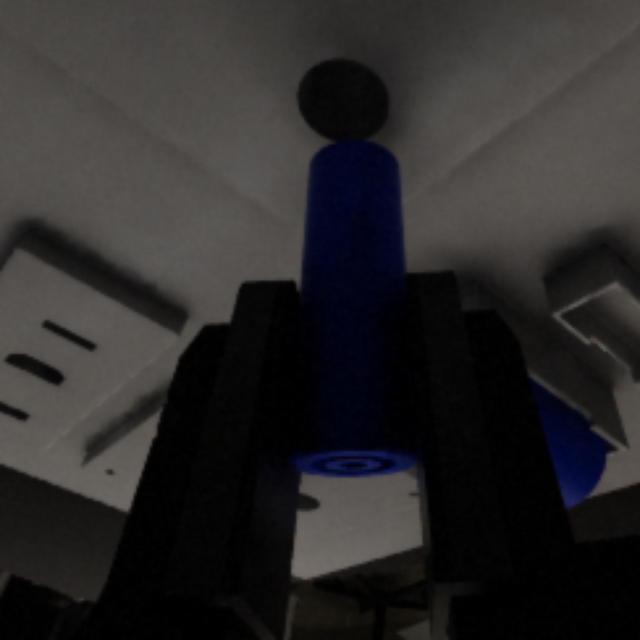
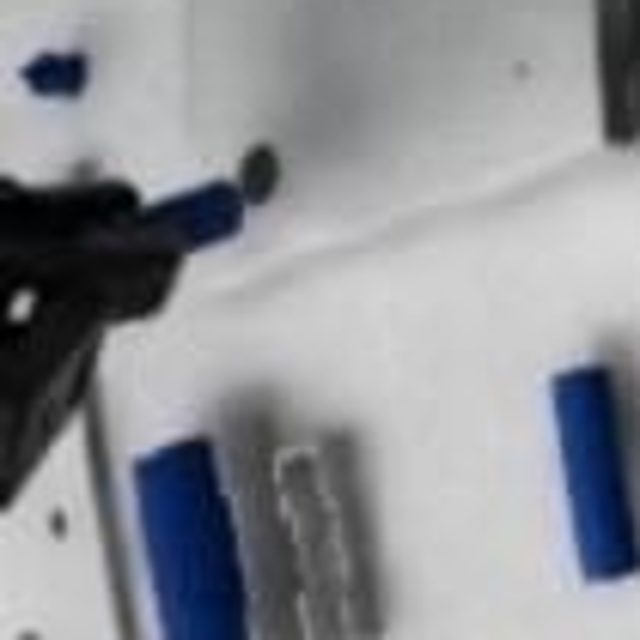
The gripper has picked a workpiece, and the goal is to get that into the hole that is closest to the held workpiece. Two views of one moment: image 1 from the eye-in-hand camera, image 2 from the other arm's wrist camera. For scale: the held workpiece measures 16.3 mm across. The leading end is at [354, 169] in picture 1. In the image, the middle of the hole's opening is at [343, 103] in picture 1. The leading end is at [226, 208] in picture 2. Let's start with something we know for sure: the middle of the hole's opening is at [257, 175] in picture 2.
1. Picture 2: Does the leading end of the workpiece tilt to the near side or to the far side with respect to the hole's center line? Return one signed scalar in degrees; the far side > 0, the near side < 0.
-2.0

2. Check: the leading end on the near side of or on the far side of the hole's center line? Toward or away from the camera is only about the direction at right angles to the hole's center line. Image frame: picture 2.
far side

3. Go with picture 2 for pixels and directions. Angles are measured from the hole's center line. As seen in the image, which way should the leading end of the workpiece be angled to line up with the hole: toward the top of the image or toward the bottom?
bottom

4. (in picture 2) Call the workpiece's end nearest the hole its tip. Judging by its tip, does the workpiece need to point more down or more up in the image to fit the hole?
down
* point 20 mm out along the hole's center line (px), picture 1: [325, 164]
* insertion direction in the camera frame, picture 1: [0.08, -0.63, 0.77]
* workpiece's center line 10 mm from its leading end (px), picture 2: [199, 218]
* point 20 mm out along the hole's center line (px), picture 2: [204, 174]
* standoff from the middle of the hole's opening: 9.2 mm
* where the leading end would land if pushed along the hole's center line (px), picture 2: [250, 208]
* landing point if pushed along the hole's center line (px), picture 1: [360, 142]

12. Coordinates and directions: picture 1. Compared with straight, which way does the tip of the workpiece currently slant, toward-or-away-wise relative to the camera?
Toward the camera

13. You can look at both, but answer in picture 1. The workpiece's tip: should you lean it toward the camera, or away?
away
